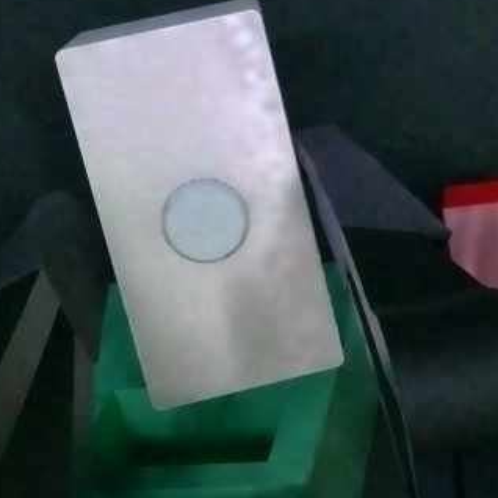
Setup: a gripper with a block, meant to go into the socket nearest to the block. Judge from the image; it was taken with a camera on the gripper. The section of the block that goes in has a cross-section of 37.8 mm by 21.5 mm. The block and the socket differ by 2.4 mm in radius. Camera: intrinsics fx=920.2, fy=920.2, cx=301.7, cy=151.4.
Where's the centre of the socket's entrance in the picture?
(184, 422)
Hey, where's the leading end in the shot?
(248, 365)
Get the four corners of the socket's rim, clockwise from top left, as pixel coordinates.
(114, 389), (294, 378), (267, 461), (66, 470)
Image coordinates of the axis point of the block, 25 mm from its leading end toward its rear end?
(220, 252)
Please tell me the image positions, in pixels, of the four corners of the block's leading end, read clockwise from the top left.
(162, 358), (332, 322), (343, 372), (153, 412)
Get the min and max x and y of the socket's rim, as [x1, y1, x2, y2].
[66, 378, 294, 470]
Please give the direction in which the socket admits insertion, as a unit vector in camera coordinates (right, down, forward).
[0.21, 0.92, 0.34]
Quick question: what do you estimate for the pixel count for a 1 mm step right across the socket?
4.9
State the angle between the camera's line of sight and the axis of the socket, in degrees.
56.1
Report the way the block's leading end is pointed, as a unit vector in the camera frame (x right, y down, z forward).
[0.20, 0.94, 0.27]
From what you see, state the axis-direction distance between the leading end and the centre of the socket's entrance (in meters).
0.011
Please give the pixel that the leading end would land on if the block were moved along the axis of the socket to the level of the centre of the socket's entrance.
(260, 411)
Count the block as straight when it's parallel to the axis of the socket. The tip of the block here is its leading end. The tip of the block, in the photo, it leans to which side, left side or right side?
left
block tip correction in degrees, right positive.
1.5
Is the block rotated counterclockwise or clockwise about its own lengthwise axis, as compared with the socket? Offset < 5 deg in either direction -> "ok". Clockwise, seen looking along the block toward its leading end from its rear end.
Counterclockwise
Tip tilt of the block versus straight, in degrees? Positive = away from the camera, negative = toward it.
-4.0°
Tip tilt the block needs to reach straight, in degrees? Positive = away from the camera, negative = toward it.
+4.0°
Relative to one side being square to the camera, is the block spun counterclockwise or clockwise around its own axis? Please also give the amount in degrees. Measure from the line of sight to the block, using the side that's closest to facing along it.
6.1 deg clockwise
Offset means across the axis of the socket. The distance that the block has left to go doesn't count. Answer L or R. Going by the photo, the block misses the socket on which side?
R
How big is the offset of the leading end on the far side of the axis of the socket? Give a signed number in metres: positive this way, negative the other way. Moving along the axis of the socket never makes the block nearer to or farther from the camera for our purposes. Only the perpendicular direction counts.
-0.005
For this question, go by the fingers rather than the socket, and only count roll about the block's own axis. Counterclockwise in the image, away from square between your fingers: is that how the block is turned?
Yes
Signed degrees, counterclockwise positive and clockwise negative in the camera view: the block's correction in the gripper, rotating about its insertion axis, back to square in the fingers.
-1.5°
